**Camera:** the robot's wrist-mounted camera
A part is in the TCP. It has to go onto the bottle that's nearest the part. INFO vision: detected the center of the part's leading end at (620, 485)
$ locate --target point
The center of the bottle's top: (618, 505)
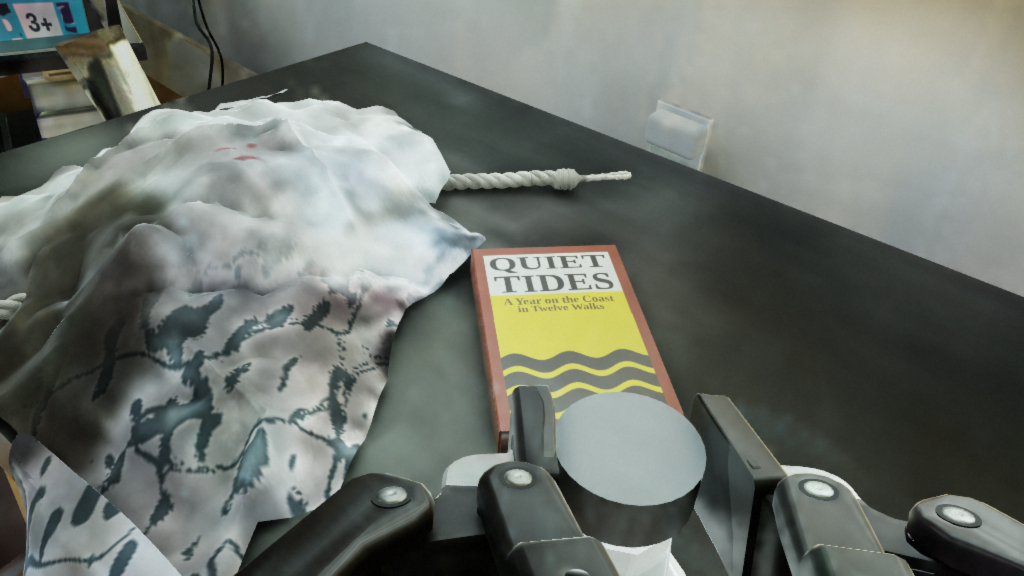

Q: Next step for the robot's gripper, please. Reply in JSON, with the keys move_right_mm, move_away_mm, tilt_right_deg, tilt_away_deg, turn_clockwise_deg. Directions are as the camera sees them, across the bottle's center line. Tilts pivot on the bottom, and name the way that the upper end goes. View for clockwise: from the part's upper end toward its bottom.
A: {"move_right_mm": 0.4, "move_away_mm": 3.6, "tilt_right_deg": 1, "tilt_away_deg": 0, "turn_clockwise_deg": 0}
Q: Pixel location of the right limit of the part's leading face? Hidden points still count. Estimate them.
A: (693, 504)
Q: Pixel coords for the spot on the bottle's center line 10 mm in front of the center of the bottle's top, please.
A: (625, 474)
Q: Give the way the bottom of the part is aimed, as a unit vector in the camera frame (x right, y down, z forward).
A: [-0.06, 0.81, 0.58]
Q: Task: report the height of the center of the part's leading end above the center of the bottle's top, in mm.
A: 10.2
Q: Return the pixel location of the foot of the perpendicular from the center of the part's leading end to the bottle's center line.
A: (625, 473)
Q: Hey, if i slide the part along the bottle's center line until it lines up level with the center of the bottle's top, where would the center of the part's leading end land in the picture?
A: (613, 517)
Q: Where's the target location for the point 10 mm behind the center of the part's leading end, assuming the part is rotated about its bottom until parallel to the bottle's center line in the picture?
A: (628, 451)
